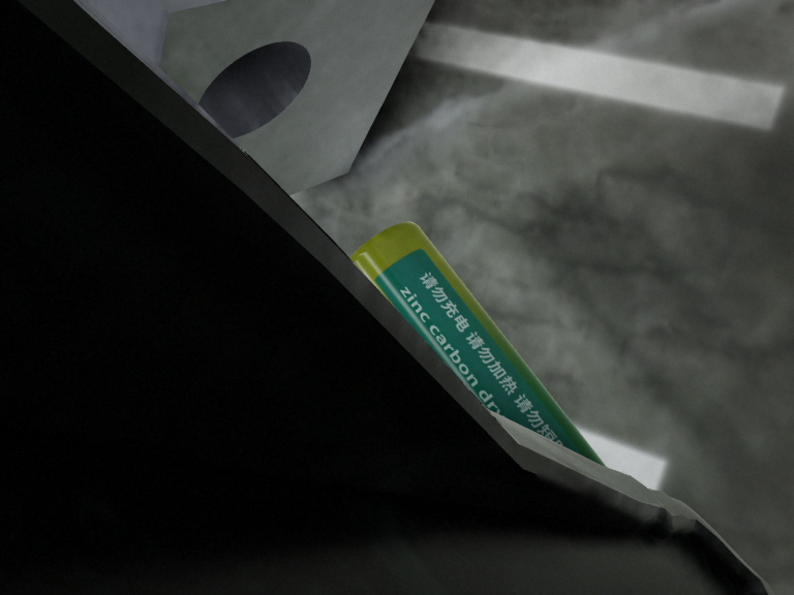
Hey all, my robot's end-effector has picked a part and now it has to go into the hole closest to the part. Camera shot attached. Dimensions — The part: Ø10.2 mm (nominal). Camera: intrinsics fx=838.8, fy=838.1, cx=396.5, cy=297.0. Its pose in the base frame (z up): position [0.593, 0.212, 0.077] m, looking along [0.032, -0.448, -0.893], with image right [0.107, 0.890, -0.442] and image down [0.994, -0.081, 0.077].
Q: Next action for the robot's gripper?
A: Move the part 8 mm nearer to the camera. Then slide it straight in.
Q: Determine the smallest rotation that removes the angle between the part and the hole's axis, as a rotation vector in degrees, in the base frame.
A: [-1, 1, -1]
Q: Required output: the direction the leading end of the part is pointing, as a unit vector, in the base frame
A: [-0.82, -0.57, -0.02]
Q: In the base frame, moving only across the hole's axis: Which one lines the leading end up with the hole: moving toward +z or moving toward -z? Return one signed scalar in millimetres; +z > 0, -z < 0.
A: 8
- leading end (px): (375, 250)
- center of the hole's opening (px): (254, 92)
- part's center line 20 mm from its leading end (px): (491, 403)
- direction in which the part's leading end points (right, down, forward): [-0.58, -0.77, 0.25]
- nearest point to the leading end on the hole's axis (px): (359, 233)
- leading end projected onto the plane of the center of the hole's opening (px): (279, 121)
